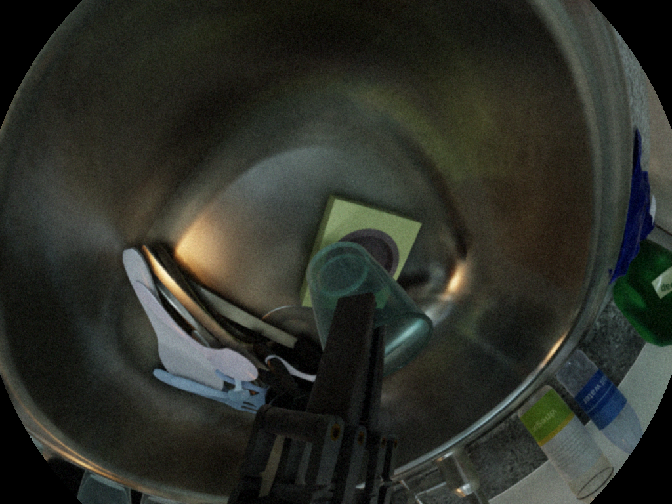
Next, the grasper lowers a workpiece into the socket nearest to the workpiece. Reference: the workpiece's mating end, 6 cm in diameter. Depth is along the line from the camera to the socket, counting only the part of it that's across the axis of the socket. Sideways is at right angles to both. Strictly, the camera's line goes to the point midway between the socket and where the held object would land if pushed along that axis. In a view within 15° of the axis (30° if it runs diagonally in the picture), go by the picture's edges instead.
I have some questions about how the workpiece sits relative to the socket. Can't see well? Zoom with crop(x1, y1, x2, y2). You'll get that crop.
crop(200, 190, 430, 420)
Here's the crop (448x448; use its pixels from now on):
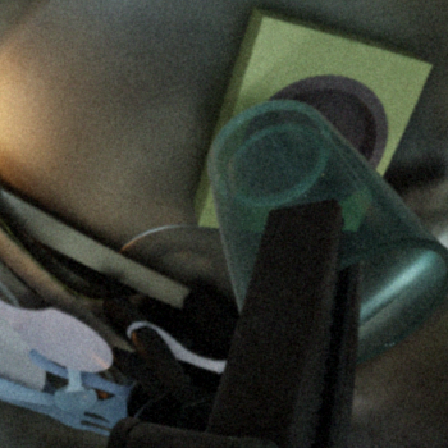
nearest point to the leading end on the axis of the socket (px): (322, 154)
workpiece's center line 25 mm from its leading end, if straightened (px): (285, 184)
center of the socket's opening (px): (317, 148)

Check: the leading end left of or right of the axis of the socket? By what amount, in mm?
20.0 mm left

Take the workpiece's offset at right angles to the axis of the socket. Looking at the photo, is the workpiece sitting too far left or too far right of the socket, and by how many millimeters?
Too far left, 20.0 mm
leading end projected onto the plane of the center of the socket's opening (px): (266, 147)
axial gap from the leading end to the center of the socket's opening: 5.9 mm
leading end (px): (270, 153)
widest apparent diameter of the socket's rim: 130 px
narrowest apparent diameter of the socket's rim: 104 px

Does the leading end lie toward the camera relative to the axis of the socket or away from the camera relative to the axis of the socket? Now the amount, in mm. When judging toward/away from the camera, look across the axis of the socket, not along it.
15.7 mm toward

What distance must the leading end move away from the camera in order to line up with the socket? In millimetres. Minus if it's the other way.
15.7
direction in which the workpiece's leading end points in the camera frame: [-0.30, -0.54, 0.79]

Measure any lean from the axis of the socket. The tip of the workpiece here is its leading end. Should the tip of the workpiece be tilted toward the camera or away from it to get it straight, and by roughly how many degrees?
Away from the camera, 8°

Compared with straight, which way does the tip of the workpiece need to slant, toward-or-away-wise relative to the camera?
Away from the camera
